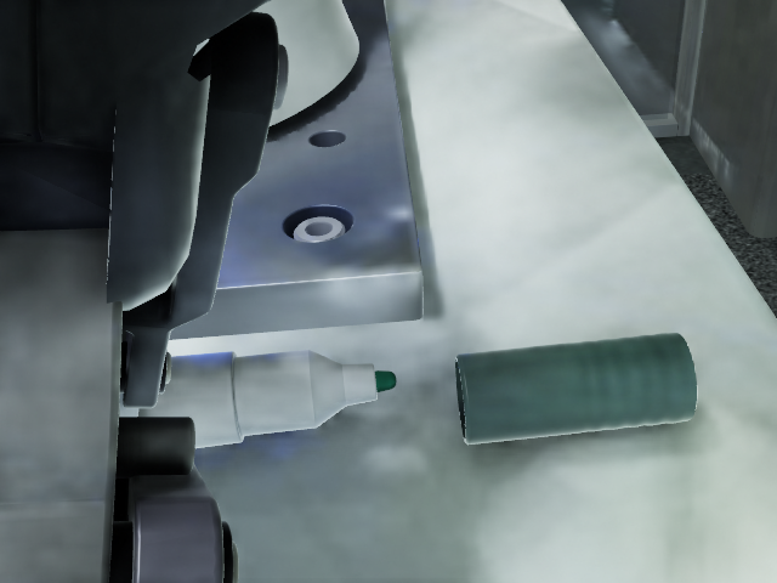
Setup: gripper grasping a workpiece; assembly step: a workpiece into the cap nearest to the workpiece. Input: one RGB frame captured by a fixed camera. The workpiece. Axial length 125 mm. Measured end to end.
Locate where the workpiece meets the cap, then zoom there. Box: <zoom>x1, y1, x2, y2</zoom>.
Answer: <zoom>260, 250, 510, 500</zoom>
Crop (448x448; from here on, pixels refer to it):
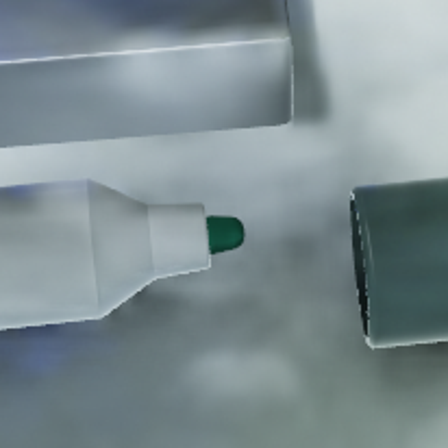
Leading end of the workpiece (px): [244, 231]
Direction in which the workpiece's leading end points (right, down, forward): [0.99, -0.10, 0.06]
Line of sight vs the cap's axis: 86°
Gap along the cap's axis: 11.7 mm
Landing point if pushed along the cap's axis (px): [352, 220]
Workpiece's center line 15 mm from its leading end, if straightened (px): [104, 245]
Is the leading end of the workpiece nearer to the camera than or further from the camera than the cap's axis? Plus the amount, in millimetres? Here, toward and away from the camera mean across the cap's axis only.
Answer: Unclear from this view: somewhere between 7.0 mm nearer and 7.0 mm further. I'd look again from closer, or from another side.
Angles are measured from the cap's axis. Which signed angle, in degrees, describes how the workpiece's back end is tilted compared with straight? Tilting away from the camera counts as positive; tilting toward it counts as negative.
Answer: -3°
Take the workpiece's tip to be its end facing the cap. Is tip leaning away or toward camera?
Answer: away
